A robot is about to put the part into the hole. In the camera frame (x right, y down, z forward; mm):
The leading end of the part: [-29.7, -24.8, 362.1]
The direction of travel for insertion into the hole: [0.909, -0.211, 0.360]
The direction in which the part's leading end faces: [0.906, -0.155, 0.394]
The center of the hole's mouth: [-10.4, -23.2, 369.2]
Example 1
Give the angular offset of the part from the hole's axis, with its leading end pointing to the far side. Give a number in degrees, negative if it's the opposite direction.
1.8
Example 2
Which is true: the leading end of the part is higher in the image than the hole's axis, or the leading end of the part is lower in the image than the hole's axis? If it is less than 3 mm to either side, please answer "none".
higher
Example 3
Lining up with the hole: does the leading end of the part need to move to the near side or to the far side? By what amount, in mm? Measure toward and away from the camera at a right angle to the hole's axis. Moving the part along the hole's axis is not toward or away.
1 mm to the near side
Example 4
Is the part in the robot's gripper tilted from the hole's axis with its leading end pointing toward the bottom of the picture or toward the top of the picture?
down
